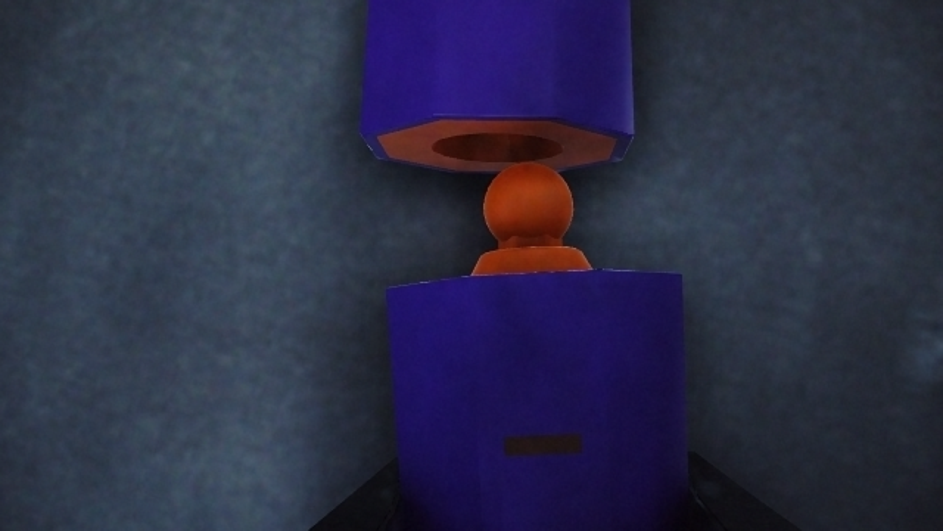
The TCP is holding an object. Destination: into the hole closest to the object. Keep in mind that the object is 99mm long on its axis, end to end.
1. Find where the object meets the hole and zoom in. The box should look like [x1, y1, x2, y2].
[280, 0, 790, 510]
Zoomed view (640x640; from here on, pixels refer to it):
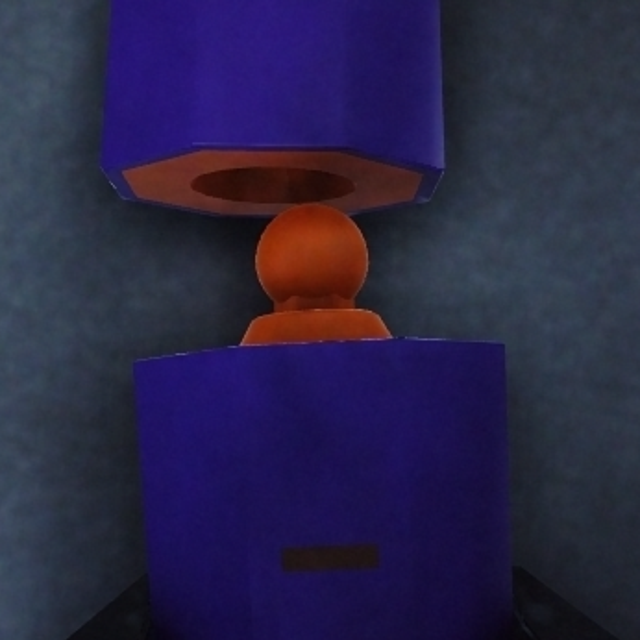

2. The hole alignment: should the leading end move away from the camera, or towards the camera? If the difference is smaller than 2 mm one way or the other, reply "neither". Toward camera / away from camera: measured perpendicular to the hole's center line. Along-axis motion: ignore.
Away

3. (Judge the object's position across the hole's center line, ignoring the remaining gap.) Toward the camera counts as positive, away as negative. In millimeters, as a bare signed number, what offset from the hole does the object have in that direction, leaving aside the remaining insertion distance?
7

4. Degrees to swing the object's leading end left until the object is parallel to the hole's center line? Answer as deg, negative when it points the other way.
-4
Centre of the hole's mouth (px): (273, 185)
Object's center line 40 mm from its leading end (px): (330, 619)
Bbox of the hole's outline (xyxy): [193, 167, 352, 200]
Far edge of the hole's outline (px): (273, 200)
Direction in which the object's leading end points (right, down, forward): [-0.05, -0.99, 0.10]
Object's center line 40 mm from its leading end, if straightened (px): (302, 619)
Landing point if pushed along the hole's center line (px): (309, 170)
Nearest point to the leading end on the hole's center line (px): (272, 217)
